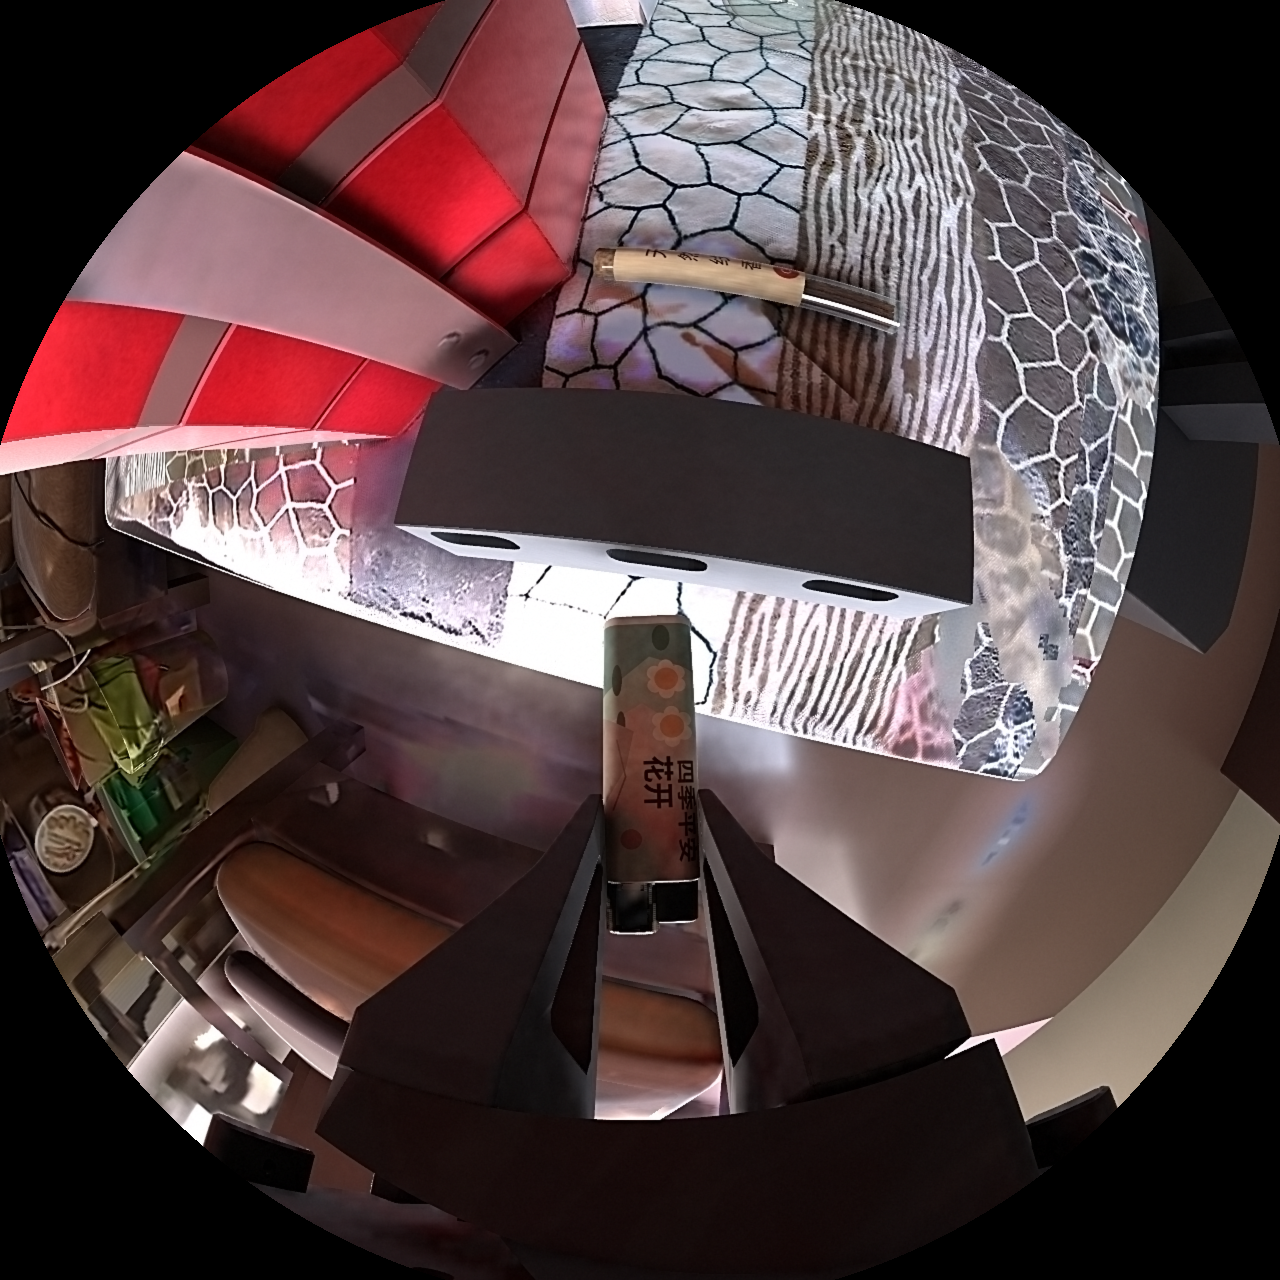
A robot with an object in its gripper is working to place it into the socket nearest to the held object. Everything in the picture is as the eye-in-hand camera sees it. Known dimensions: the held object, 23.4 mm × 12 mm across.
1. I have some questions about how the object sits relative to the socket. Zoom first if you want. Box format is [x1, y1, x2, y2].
[430, 480, 910, 960]
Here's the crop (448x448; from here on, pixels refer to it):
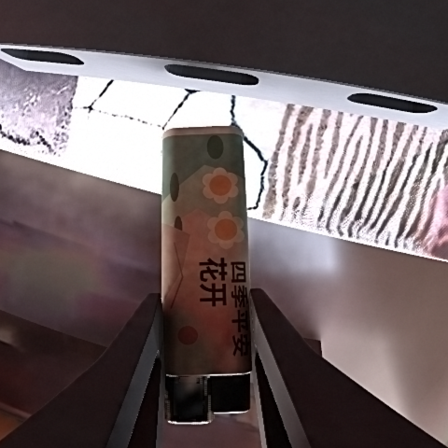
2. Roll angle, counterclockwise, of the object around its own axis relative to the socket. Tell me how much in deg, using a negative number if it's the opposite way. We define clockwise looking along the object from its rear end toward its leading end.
-1
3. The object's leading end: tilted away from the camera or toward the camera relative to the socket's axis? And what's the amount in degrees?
Away, 20°
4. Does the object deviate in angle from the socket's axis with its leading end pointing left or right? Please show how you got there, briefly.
Leading end at [202, 133]
50 mm back along its center line: [206, 308]
If it were straight, that would be at [177, 297]
The difference has a component of 28.4 px right
At about 3.53 px/mm, that's 28.4 / 3.53 = 8.0 mm
Its rear end leans asin(8.0 / 50) = 9° that way, so its leading end points left
Answer: Left
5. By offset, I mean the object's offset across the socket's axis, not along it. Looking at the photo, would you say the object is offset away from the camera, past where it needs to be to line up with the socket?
No
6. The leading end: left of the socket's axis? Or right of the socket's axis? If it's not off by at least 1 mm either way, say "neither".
neither
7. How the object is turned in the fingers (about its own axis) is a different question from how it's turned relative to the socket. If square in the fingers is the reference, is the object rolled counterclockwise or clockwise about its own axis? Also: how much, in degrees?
Counterclockwise, 1°
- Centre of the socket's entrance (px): [211, 75]
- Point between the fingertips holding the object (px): [205, 308]
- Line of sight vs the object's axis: 67°
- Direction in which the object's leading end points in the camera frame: [-0.02, -0.93, 0.36]
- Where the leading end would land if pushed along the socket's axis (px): [211, 73]
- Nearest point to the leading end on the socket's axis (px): [202, 134]
